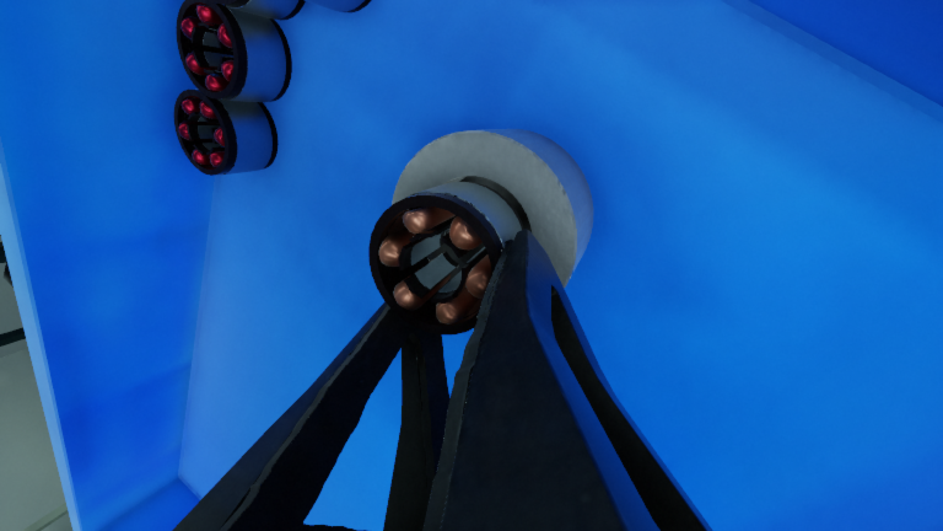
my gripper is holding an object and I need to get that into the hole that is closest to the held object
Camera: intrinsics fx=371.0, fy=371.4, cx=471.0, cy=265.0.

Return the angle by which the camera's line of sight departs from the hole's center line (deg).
29.5°
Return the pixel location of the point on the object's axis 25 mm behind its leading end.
[429, 270]
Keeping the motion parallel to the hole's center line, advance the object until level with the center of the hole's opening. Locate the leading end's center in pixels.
[472, 239]
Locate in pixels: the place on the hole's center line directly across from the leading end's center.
[468, 241]
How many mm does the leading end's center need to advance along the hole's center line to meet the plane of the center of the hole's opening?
3.2 mm
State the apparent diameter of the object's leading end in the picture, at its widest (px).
119 px
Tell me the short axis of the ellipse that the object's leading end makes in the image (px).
106 px
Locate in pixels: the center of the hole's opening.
[473, 238]
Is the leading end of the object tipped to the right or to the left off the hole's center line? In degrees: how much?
Left, 4.2°
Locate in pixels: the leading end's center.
[467, 242]
